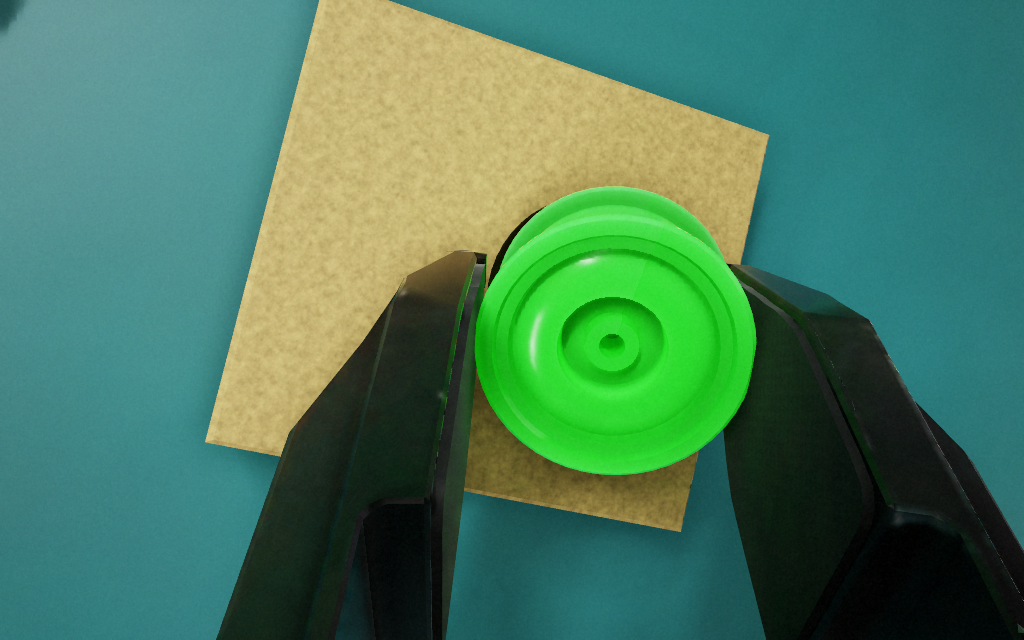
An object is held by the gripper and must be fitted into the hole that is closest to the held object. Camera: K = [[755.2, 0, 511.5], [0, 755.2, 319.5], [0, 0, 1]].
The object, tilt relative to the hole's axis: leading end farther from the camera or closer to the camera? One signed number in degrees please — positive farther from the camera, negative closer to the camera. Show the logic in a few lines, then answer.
Leading end at [611, 301]
20 mm back along its center line: [612, 352]
If it were straight, that would be at [675, 299]
The difference has a component of 55.9 px closer to the camera
At about 7.59 px/mm, that's 55.9 / 7.59 = 7.4 mm
Its tail end leans asin(7.4 / 20) = 22° that way, so its leading end points farther from the camera
So: 22
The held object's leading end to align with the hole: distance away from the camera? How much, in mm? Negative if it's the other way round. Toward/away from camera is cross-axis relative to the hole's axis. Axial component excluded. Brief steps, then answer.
Leading end at [611, 301], hole at [589, 303]
Gap along the axis ≈ 12.8 mm
Pushed straight in, it lands at [580, 302]
Its miss has a component of 9.1 px closer to the camera
Scale that way ≈ 5.76 px/mm
Offset = 9.1 / 5.76 = 1.6 mm
So: 1.6
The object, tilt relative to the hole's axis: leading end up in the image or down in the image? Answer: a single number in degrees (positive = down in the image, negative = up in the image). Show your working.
Leading end at [611, 301]
20 mm back along its center line: [612, 352]
If it were straight, that would be at [675, 299]
The difference has a component of 51.0 px down in the image
At about 8.24 px/mm, that's 51.0 / 8.24 = 6.2 mm
Its tail end leans asin(6.2 / 20) = 18° that way, so its leading end points up in the image
So: -18
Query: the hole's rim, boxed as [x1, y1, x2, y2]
[486, 196, 685, 408]
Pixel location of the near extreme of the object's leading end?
[496, 291]
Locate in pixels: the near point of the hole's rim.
[486, 306]
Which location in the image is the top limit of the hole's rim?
[586, 196]
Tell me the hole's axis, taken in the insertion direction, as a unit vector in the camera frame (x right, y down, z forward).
[-0.26, -0.01, 0.97]
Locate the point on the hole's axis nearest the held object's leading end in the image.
[621, 302]
